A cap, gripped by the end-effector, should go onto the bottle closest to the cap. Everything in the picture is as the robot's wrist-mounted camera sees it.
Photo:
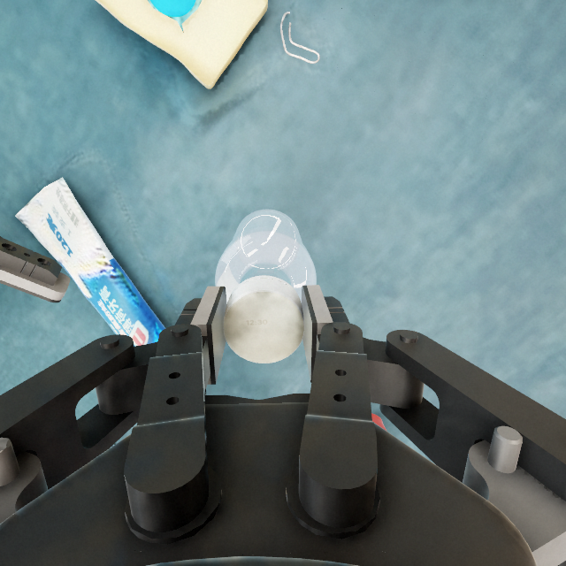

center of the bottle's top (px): (265, 296)
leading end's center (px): (264, 310)
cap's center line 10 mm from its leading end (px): (264, 320)
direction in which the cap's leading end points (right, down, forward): [-0.03, -0.35, 0.94]
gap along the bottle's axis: 21.5 mm
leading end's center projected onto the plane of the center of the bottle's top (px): (265, 295)
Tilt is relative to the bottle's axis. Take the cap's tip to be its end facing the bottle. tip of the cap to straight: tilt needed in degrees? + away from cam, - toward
+5°
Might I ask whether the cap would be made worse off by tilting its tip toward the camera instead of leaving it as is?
Yes
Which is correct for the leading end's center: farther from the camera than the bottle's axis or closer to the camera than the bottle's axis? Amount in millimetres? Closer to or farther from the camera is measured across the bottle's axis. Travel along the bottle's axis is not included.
0.3 mm closer
